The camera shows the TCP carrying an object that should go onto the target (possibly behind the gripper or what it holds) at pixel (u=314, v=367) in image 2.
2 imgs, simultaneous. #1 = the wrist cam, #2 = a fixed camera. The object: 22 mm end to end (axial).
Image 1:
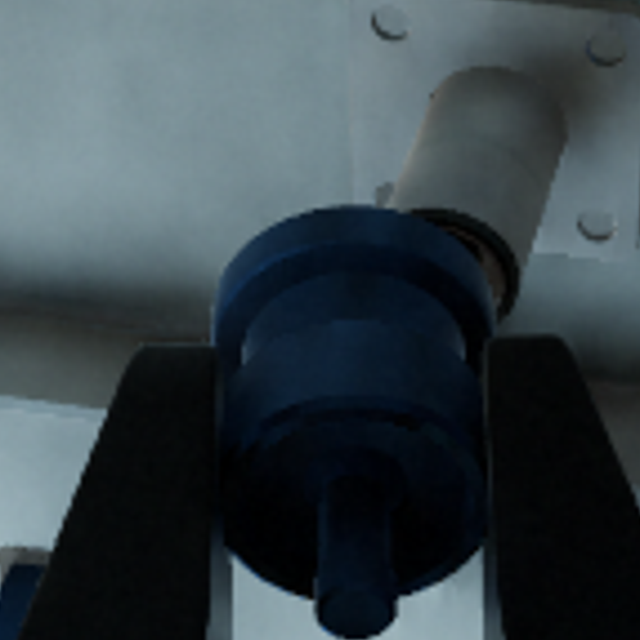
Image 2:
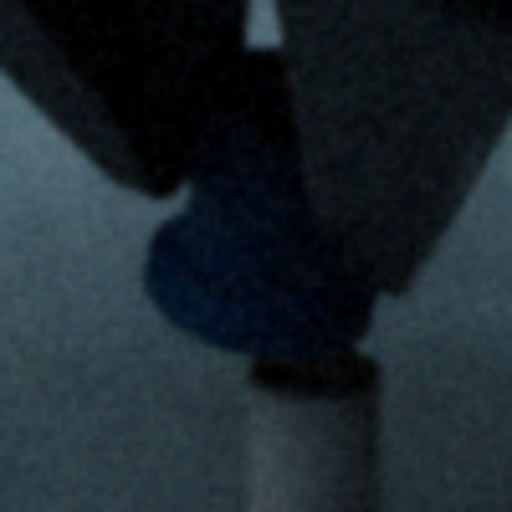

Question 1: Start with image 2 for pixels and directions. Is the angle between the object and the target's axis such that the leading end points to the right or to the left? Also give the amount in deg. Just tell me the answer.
Left, 13 degrees

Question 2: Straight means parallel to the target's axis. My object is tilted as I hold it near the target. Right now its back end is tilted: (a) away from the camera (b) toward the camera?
b

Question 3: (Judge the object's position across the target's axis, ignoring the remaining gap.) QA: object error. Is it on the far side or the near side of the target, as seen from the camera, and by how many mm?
Far side, 1.4 mm

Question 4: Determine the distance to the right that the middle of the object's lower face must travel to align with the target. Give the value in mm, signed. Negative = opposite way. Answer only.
3.7

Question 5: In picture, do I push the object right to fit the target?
Yes
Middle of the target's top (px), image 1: [441, 277]
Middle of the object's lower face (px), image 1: [353, 313]
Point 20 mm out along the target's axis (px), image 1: [350, 527]
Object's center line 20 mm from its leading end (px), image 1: [355, 579]
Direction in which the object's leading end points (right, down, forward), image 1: [-0.07, -0.58, 0.81]
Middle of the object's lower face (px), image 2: [254, 306]
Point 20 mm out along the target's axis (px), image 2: [308, 71]
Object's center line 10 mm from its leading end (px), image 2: [287, 168]
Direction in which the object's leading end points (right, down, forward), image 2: [-0.21, 0.84, 0.51]
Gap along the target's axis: 3.7 mm
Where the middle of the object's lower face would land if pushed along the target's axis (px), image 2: [256, 360]
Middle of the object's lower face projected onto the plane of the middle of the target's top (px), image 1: [370, 272]

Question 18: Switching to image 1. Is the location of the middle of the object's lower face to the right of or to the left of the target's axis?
Left

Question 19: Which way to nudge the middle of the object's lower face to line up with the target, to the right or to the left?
Right
